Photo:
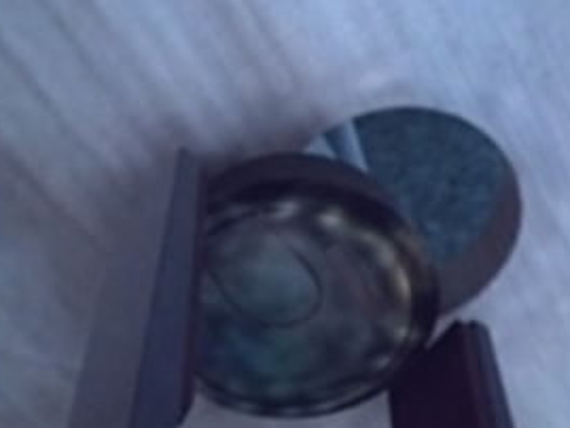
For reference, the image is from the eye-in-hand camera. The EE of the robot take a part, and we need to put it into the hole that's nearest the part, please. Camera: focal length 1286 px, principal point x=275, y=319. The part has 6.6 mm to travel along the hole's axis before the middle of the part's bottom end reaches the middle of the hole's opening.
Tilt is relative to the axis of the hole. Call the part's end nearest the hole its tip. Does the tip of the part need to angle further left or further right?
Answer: Further left
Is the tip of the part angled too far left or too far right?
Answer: Too far right
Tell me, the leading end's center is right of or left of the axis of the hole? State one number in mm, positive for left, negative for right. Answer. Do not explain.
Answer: 19.0
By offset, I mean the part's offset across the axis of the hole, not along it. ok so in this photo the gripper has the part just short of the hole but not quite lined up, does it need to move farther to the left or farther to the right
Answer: farther to the right
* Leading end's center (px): x=291, y=258
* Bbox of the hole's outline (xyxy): [270, 108, 520, 329]
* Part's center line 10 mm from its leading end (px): x=292, y=292
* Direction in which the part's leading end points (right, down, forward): [-0.01, -0.62, 0.79]
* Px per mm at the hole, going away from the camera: 4.9
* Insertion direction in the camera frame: [-0.08, -0.55, 0.83]
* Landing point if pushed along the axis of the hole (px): x=288, y=239
